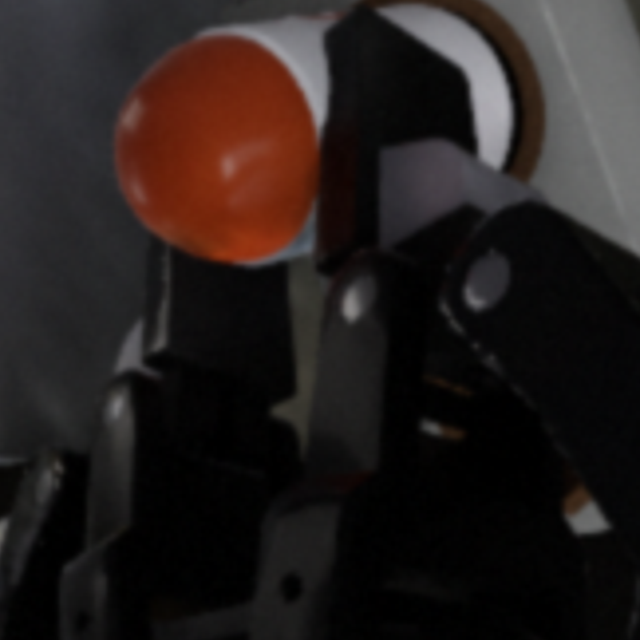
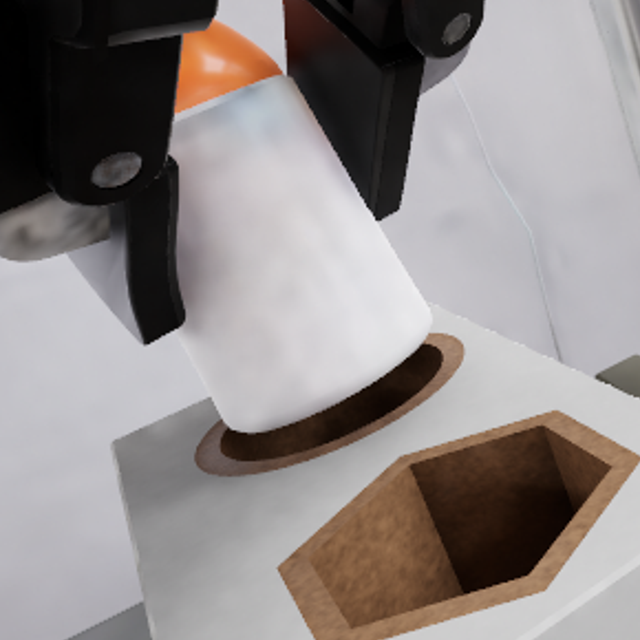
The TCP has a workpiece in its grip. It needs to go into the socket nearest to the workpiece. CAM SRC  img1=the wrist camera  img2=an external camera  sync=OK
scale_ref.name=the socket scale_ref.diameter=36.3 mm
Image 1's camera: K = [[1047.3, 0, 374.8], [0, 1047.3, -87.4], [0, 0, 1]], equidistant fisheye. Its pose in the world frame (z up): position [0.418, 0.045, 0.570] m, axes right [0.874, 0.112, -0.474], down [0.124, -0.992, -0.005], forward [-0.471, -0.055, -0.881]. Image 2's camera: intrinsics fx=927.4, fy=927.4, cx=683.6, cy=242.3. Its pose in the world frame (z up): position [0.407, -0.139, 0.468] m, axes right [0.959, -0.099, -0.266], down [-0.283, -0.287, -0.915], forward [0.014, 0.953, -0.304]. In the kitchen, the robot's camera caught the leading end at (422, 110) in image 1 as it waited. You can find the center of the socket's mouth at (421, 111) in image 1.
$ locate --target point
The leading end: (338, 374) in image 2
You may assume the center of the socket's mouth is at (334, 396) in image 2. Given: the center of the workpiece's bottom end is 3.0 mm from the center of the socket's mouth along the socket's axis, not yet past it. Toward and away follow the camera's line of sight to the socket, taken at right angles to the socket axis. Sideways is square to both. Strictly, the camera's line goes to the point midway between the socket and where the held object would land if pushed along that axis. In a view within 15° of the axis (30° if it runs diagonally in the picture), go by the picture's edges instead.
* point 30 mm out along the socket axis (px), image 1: (329, 145)
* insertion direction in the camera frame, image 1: [0.47, 0.00, 0.88]
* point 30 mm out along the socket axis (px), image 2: (260, 227)
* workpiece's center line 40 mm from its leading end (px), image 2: (209, 152)
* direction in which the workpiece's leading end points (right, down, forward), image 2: [0.38, 0.88, 0.28]
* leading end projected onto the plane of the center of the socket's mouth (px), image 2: (345, 390)
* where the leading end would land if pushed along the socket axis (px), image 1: (430, 107)
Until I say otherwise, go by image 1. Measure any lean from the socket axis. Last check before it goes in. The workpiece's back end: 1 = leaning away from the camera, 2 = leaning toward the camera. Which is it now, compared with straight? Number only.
1
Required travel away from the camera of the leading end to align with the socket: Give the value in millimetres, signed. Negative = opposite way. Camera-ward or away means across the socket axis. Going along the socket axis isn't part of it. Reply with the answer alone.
1.8
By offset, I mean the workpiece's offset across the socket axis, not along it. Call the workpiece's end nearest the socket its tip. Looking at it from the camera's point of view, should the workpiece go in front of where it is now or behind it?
behind
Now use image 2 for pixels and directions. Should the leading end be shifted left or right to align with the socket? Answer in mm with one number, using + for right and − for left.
-1.7
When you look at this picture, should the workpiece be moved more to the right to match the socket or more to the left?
left
